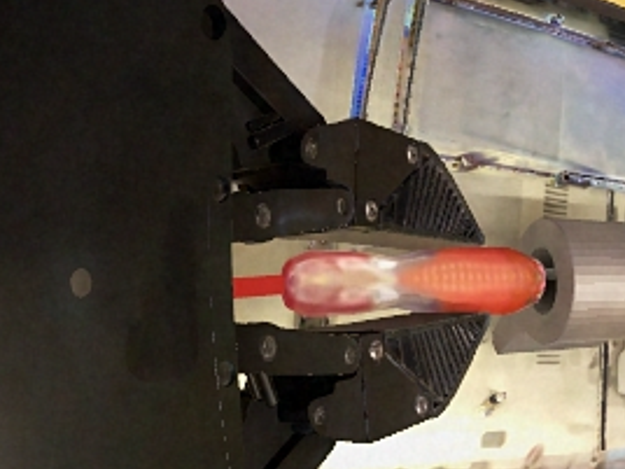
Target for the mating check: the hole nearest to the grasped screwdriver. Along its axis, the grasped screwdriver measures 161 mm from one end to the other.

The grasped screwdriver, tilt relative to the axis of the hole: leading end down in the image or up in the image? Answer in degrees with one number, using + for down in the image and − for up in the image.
-1
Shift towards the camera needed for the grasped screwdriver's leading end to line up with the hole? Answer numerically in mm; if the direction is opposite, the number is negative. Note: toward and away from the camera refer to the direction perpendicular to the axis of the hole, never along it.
-8.0
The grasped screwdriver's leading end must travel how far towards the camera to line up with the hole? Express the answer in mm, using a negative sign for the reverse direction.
-8.0
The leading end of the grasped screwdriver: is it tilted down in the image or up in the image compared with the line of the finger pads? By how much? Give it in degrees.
1° down
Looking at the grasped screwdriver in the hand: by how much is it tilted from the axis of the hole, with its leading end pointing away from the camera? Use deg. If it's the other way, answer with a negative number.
0
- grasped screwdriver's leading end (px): [538, 279]
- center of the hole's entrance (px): [540, 281]
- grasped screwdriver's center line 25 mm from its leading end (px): [473, 280]
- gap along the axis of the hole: 5.5 mm
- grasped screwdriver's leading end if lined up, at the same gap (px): [527, 281]
